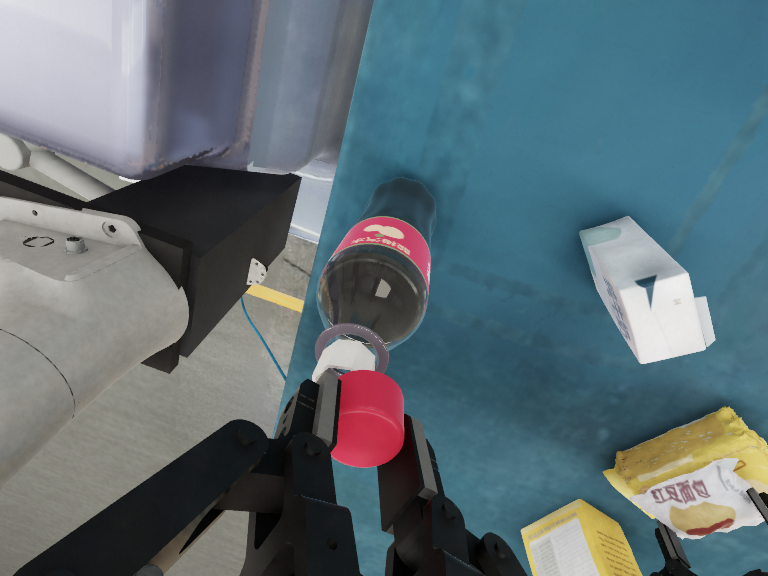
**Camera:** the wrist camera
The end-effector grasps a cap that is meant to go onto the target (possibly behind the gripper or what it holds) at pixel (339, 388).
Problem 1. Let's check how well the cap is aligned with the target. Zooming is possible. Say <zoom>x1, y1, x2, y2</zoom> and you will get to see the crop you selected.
<zoom>270, 320, 440, 490</zoom>
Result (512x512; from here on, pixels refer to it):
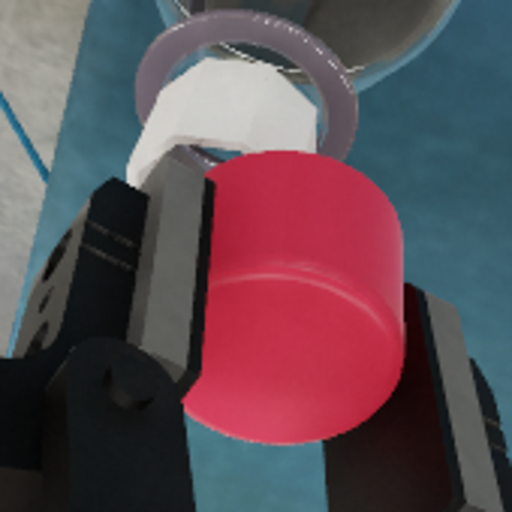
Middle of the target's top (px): (210, 205)
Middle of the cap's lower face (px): (286, 241)
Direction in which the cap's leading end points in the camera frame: [0.03, -0.47, 0.88]

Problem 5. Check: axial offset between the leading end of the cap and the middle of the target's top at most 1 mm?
No
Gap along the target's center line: 5.9 mm
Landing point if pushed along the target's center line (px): (294, 211)
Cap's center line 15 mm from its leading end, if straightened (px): (263, 328)

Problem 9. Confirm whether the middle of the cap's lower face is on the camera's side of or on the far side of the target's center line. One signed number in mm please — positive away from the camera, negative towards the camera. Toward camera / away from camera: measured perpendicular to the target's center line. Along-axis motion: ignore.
-3.5

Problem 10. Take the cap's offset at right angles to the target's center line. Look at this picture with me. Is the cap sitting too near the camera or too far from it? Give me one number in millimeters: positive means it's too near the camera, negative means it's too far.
+3.5 mm

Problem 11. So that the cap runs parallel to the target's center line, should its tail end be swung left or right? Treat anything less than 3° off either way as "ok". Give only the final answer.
Left

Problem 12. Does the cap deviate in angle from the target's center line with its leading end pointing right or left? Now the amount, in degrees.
7° left
